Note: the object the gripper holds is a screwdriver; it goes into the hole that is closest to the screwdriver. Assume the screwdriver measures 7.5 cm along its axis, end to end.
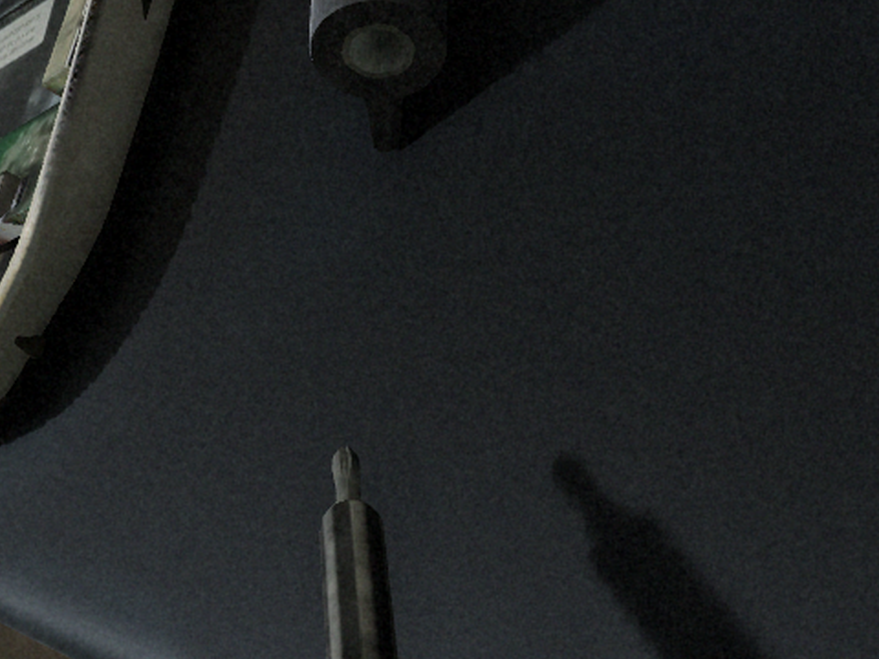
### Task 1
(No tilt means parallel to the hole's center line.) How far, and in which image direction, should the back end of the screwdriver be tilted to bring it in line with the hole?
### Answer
4° to the left
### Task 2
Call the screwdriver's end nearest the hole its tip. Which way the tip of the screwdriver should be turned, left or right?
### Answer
It should be turned to the right.
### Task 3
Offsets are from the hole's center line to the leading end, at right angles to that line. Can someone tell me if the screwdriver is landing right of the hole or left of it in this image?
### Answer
It's landing left of it.
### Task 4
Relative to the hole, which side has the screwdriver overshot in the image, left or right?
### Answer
Left
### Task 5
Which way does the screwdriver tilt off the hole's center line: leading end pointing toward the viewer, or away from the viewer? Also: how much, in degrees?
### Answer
away, 24°
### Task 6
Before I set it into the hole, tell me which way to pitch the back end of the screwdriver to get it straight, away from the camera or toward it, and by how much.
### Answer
Away from the camera by 24°
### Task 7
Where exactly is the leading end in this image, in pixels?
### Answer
[344, 450]
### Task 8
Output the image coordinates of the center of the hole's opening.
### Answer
[378, 51]
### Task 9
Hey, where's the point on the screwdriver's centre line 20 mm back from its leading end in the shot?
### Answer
[353, 554]
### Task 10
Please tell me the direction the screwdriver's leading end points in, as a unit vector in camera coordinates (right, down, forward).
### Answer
[-0.08, -0.57, 0.82]
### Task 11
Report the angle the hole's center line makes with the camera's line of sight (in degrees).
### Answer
45°
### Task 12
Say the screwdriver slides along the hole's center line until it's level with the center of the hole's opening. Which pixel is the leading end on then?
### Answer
[355, 50]
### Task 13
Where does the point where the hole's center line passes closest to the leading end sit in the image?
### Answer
[370, 451]
